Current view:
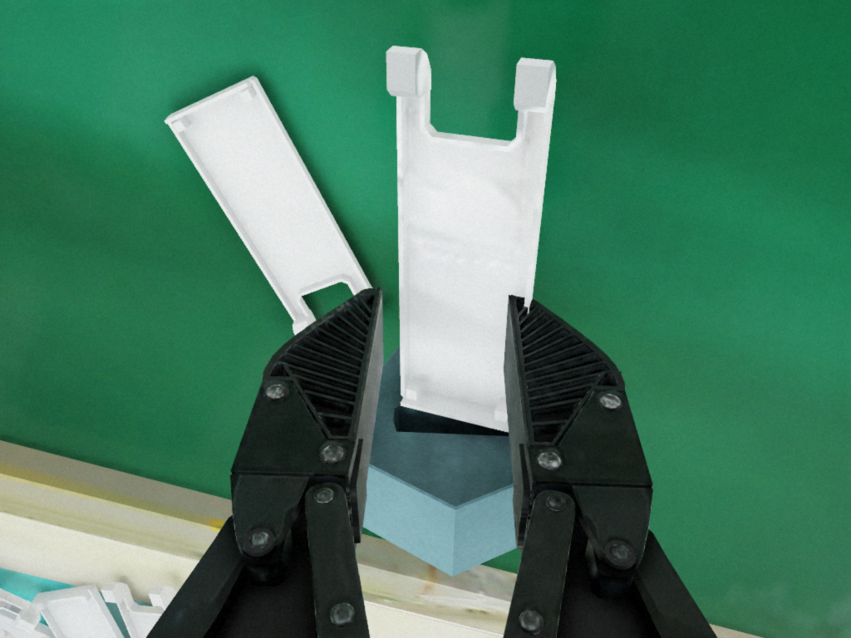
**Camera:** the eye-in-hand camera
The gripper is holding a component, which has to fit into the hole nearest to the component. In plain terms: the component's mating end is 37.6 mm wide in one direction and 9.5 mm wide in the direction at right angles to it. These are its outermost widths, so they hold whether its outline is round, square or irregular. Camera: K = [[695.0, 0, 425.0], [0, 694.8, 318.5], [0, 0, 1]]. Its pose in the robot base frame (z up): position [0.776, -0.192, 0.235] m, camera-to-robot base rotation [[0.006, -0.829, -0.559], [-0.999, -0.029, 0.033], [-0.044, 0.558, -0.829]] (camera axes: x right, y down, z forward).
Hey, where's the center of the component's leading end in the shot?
(457,409)
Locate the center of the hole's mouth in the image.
(457,420)
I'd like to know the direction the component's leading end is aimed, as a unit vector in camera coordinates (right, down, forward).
[-0.01, 0.83, 0.55]
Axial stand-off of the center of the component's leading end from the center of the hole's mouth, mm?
3 mm
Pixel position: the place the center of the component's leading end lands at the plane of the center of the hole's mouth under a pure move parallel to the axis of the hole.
(457,417)
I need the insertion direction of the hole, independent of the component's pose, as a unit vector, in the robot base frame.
[-1.00, 0.00, 0.00]
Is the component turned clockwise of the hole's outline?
Yes.
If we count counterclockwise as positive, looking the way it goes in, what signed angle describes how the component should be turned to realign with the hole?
17°
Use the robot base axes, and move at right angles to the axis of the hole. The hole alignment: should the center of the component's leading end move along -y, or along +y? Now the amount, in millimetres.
0 mm
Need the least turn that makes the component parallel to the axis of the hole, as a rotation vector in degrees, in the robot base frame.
[0, 0, 0]
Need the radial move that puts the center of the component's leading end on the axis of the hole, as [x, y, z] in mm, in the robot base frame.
[0.0, 0.0, 1.7]
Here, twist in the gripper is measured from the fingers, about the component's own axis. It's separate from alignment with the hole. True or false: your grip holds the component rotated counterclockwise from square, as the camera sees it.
False
